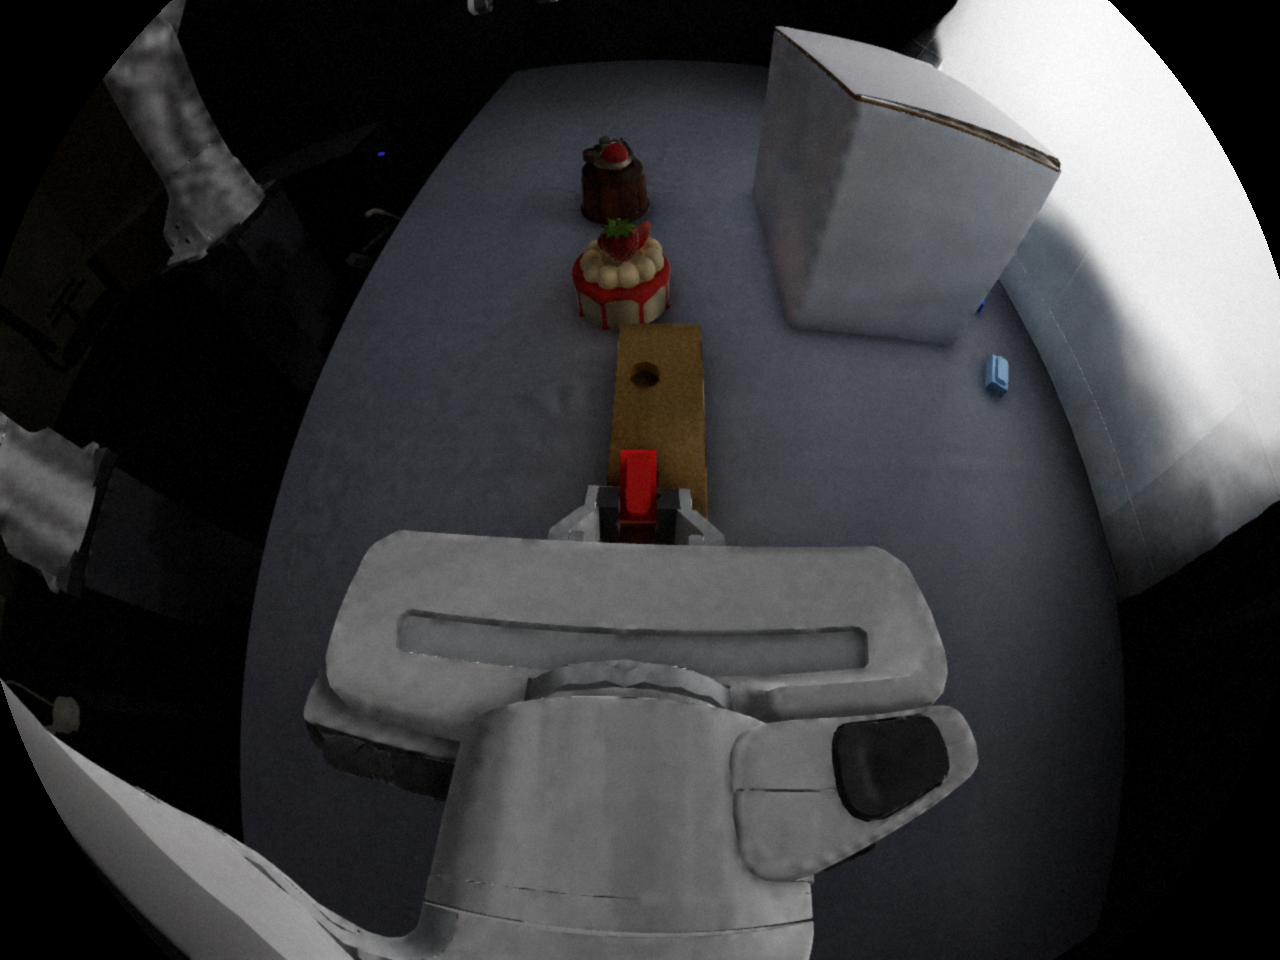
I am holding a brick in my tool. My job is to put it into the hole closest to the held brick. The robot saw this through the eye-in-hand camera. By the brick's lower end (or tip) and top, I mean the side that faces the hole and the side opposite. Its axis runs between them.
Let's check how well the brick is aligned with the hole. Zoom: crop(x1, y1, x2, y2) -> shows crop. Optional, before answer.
crop(540, 440, 680, 580)
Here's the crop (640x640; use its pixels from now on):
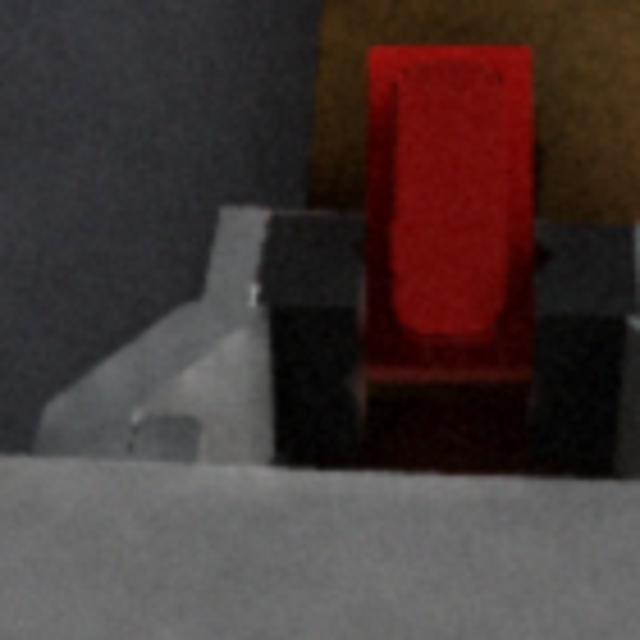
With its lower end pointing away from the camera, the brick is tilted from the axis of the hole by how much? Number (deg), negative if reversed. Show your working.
If it were straight, the brick would be seen about 23° from end-on
It's seen about 11° from end-on
Its top leans 23 - 11 = 12° toward the camera, so its lower end points away from the camera
=> +12
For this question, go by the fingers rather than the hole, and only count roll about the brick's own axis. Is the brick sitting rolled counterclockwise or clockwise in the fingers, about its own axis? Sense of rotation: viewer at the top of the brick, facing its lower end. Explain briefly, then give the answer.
Across its lower end, its midline runs from [370, 223] to [531, 224]
Square in the fingers, that would run from [370, 221] to [531, 226]
So it's rolled about 2° counterclockwise
=> Counterclockwise
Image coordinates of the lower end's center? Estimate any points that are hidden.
[450, 224]
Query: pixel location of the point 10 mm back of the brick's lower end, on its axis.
[449, 204]
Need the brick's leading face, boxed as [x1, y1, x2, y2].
[368, 70, 532, 381]
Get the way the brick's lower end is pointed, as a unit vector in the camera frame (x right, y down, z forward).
[0.01, 0.20, 0.98]
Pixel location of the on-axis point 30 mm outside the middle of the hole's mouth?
[444, 118]
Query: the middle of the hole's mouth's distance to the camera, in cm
21.7 cm
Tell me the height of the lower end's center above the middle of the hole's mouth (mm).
7.1 mm
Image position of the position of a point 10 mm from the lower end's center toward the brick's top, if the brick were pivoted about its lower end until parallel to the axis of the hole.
[447, 182]
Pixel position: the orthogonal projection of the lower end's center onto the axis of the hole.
[452, 220]
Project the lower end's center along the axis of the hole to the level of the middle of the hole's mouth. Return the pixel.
[452, 251]
